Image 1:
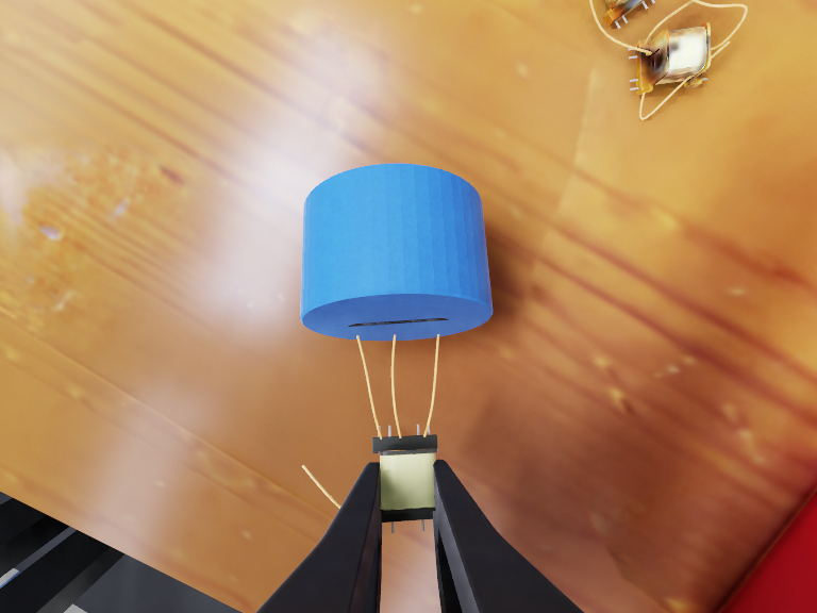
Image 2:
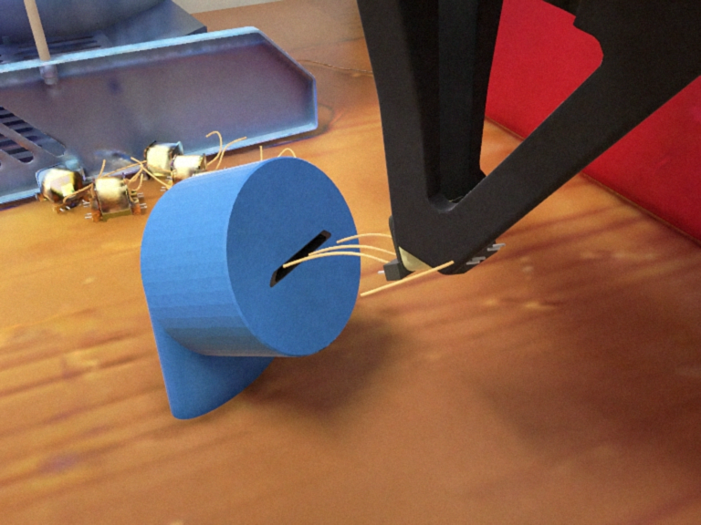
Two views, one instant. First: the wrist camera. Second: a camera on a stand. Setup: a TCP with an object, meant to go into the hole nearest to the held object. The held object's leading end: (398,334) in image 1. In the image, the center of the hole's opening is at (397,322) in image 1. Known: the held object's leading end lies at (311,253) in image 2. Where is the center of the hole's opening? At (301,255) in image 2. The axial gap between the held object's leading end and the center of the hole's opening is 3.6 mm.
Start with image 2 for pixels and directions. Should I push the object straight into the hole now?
Not yet. Roll the object 13 degrees counterclockwise, as seen from its back end. Then slide it straight in.
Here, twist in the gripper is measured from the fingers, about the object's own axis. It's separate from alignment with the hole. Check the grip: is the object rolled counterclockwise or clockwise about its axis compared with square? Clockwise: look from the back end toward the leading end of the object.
Clockwise
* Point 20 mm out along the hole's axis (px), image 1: (400,396)
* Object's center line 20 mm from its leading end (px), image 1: (401,410)
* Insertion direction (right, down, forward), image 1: [-0.04, -0.96, 0.28]
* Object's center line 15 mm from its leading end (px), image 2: (357,246)
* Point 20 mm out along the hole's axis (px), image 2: (362,249)
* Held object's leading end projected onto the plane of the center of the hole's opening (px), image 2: (301,254)
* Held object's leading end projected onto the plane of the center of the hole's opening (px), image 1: (398,321)
